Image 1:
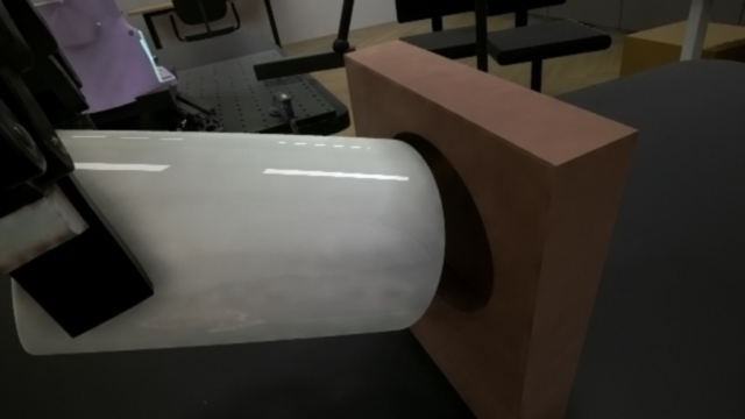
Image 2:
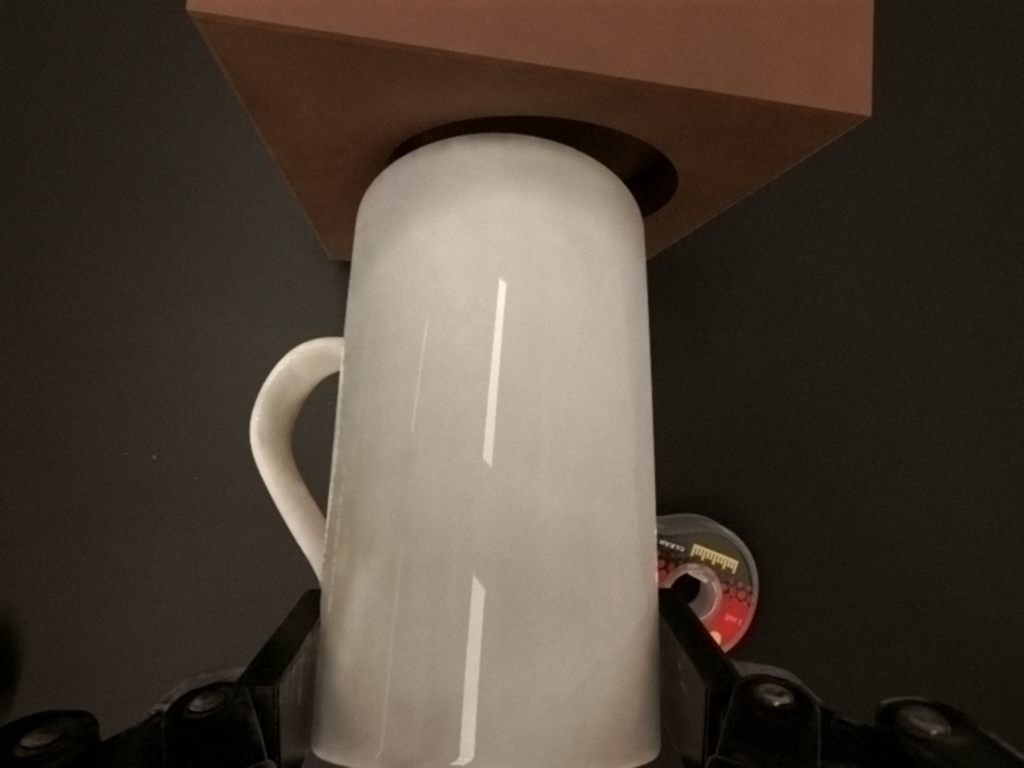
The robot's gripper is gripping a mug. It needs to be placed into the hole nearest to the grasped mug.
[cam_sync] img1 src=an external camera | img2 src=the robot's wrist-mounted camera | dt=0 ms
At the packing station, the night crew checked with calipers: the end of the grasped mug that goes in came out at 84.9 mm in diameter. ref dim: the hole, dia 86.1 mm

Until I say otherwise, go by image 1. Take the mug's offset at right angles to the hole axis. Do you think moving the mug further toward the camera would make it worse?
No
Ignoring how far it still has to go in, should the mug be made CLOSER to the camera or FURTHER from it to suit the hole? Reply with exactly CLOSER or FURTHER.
CLOSER
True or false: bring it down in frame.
True
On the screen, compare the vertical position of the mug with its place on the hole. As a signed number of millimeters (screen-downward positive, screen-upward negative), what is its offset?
-4 mm
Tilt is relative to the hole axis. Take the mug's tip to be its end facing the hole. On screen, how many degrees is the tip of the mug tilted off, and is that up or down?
18°, down
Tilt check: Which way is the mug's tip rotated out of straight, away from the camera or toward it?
The tip is rotated 15° away from the camera.
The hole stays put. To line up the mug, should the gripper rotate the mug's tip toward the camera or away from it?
Rotate the tip 15° toward the camera.
